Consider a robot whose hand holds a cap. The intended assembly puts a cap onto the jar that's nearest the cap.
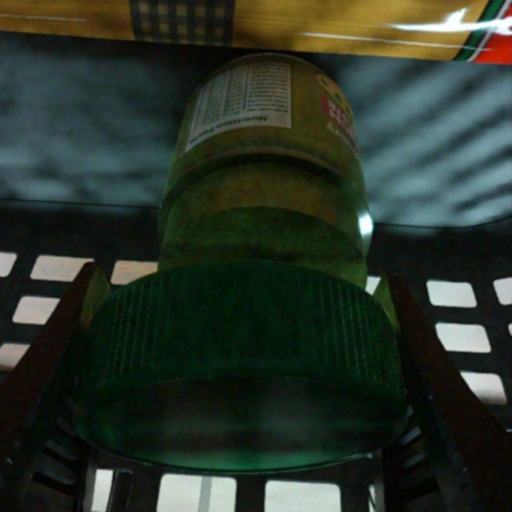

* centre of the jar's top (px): (261, 285)
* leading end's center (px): (242, 346)
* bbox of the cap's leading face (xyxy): [90, 258, 391, 398]
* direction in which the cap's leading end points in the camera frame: [-0.01, -0.80, 0.60]
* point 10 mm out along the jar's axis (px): (260, 314)

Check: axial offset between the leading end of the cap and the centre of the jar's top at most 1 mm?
no
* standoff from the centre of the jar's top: 27 mm
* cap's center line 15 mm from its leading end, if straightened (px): (237, 409)
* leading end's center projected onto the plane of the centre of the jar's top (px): (249, 257)
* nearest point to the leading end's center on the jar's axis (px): (257, 371)

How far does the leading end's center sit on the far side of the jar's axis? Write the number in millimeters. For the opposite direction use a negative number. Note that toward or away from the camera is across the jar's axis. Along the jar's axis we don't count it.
-11

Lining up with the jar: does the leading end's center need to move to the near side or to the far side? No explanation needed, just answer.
far side

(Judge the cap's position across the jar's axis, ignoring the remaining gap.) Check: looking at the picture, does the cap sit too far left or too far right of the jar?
Too far left

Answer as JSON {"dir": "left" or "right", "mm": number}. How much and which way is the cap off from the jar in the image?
{"dir": "left", "mm": 4}

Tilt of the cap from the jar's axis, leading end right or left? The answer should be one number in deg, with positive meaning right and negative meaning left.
-3

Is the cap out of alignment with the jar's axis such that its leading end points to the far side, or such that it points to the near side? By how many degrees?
5° to the near side

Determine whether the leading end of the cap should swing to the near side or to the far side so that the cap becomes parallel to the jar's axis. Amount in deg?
5° to the far side
